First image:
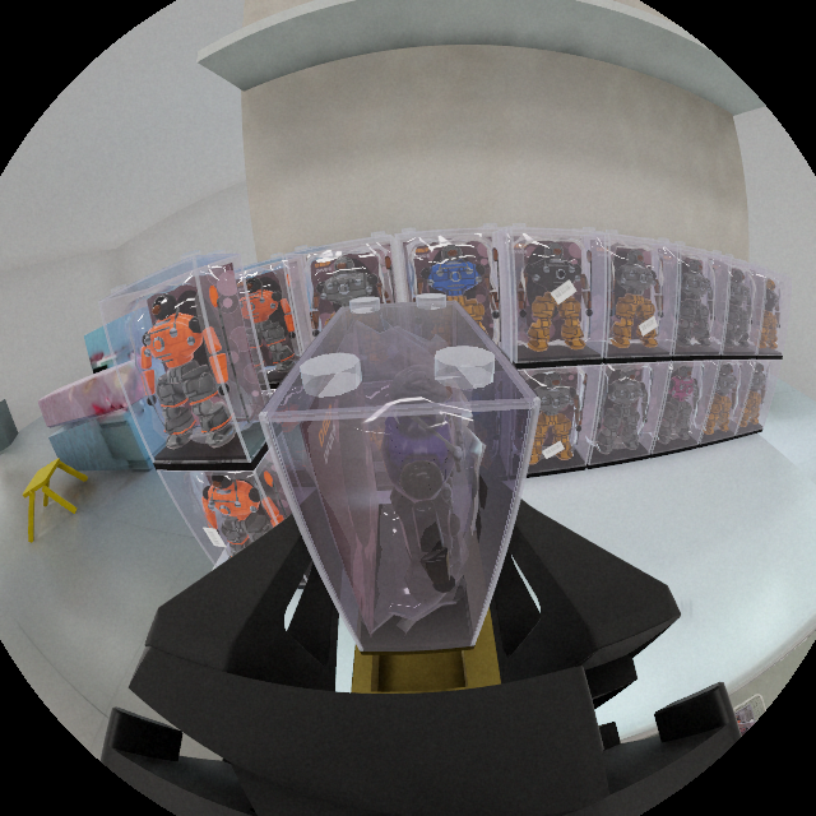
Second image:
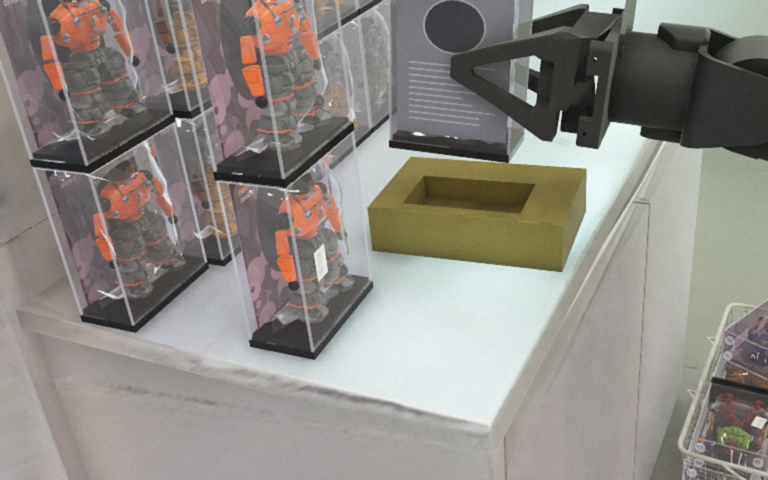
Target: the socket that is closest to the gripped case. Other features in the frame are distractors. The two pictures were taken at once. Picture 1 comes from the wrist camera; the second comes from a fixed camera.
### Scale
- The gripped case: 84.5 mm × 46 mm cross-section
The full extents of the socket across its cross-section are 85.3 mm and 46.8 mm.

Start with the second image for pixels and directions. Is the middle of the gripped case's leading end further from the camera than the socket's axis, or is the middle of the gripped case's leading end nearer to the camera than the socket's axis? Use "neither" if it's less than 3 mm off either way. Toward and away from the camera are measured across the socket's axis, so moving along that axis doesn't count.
further

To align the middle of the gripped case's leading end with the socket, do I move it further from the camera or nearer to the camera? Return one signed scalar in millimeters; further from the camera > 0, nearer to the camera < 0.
-4.5

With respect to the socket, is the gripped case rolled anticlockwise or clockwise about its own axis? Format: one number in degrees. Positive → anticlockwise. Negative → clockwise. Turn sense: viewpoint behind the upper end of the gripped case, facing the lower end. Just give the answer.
1

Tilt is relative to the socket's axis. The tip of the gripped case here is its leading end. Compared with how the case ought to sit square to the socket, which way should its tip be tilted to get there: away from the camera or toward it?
Away from the camera

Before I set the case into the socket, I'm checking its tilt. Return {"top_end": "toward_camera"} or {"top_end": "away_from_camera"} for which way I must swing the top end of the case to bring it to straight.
{"top_end": "toward_camera"}

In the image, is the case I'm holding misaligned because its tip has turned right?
No

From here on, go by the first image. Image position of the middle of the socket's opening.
(416, 620)

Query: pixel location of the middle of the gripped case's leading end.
(413, 573)

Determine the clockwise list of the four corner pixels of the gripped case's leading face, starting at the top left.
(370, 512), (450, 508), (473, 649), (361, 654)

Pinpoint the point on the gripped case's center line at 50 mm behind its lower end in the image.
(409, 504)

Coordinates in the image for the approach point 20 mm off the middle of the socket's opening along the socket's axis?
(413, 603)

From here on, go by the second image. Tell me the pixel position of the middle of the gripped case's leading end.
(457, 143)

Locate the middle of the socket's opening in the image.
(469, 193)

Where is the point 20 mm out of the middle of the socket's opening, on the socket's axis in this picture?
(467, 168)

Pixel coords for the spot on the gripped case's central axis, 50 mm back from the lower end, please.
(459, 73)

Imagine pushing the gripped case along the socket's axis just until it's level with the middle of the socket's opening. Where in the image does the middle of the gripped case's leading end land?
(460, 191)

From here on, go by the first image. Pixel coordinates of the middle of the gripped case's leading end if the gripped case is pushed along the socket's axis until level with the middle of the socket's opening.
(420, 608)
